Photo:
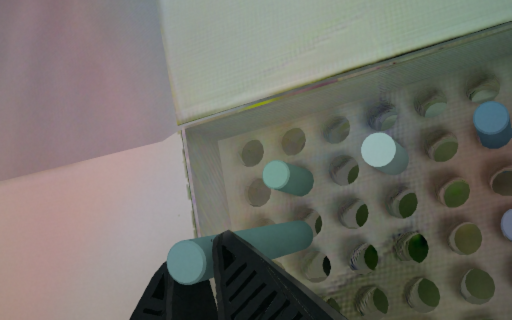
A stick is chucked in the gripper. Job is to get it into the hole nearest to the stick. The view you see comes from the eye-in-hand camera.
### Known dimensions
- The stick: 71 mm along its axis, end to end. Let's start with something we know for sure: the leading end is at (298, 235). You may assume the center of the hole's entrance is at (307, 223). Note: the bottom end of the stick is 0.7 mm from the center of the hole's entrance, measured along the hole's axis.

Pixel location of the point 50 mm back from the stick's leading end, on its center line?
(230, 251)
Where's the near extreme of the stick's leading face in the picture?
(313, 236)
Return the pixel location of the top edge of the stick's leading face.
(299, 220)
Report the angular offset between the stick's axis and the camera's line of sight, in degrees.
17°
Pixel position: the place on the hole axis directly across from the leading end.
(306, 223)
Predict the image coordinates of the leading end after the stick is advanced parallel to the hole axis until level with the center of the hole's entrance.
(299, 235)
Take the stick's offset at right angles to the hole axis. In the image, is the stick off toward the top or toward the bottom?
Bottom
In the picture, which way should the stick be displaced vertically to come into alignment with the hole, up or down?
Up
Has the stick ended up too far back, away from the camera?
Yes
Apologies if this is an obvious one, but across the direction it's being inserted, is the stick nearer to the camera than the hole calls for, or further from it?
further
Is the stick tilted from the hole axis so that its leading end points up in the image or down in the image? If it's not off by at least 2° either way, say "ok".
Up
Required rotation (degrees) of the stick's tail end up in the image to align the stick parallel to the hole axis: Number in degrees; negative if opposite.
5
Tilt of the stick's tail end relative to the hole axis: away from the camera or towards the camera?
Towards
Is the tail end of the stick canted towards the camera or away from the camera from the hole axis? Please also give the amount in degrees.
Towards, 4°
